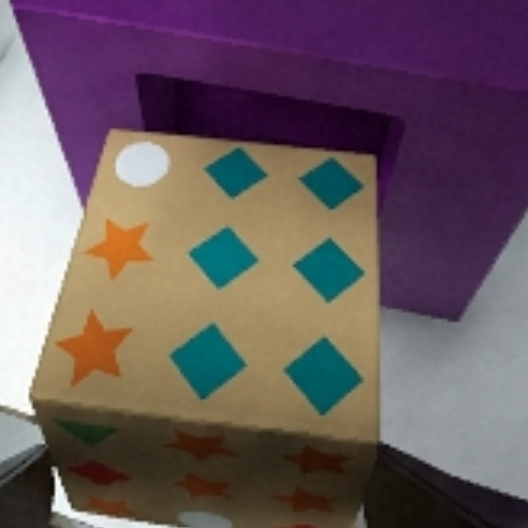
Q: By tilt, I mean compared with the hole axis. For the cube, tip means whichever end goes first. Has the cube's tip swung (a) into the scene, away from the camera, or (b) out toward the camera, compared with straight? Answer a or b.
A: a
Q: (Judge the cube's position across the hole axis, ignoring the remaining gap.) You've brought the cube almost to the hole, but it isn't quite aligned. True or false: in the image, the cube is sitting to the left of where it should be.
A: True
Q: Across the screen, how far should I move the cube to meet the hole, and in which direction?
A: 3.2 mm to the right
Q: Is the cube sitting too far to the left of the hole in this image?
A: Yes
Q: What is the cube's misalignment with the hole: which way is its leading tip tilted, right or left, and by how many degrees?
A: Left, 4 degrees
